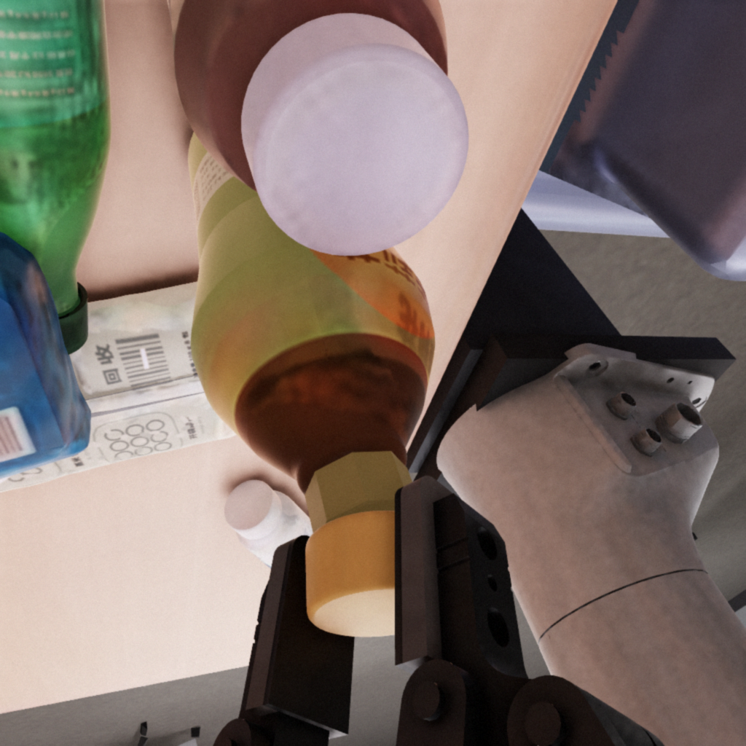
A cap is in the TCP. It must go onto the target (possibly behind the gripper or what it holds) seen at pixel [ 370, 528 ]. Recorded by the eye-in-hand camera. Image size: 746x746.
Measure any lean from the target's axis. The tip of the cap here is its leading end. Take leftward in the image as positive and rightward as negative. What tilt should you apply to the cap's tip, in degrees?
11°
